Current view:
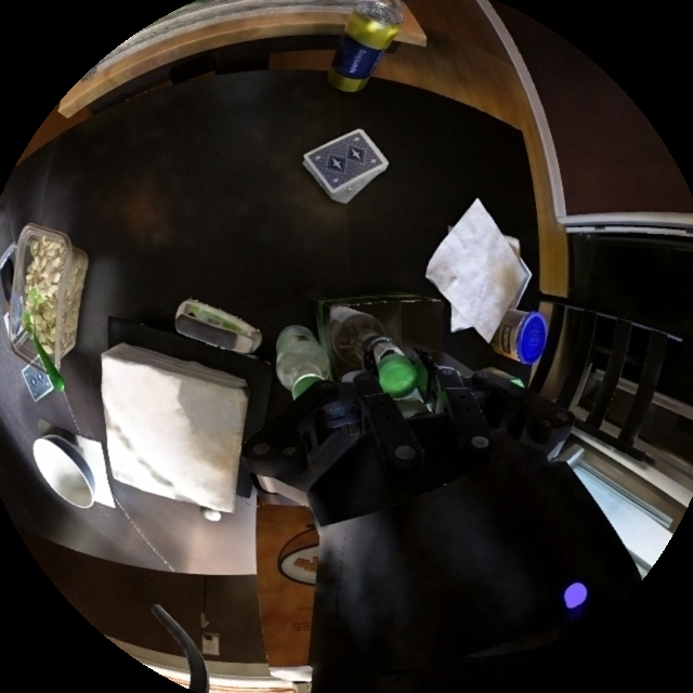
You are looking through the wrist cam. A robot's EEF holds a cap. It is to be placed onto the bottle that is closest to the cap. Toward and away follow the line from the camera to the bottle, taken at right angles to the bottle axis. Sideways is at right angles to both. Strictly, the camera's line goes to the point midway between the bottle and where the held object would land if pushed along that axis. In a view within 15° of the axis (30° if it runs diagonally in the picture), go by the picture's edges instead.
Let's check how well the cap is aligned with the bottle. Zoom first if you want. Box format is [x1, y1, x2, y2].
[360, 330, 470, 440]
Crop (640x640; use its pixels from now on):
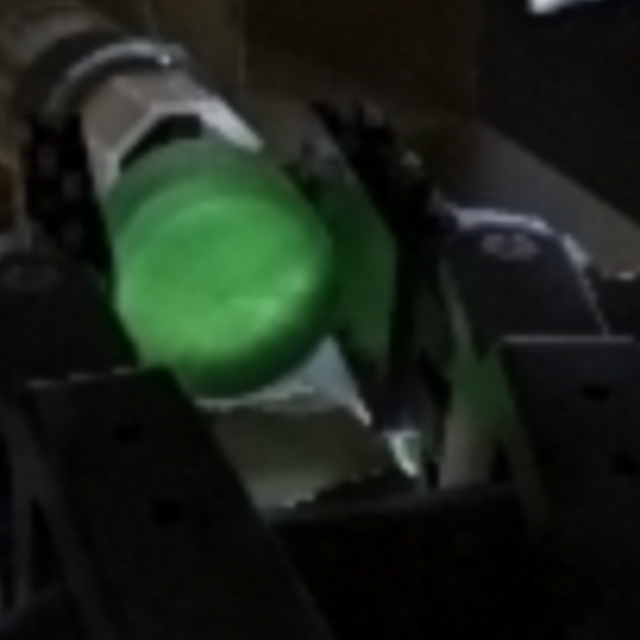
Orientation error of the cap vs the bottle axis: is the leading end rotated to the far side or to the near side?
far side
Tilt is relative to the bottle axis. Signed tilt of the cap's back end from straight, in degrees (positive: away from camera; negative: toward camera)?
-13°
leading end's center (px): (198, 248)
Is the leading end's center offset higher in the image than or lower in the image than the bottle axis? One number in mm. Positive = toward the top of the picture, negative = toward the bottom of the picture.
-5
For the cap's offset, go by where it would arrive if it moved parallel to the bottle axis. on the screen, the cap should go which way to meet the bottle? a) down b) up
b
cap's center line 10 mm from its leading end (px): (213, 278)
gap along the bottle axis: 6 mm
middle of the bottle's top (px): (184, 183)
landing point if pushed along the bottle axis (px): (178, 232)
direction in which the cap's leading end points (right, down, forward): [0.01, -0.22, 0.97]
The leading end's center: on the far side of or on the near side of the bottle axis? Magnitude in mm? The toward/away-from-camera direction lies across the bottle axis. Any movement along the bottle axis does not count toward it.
3 mm to the far side
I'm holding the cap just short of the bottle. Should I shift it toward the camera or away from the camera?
I should shift it toward the camera.
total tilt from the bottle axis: 15°
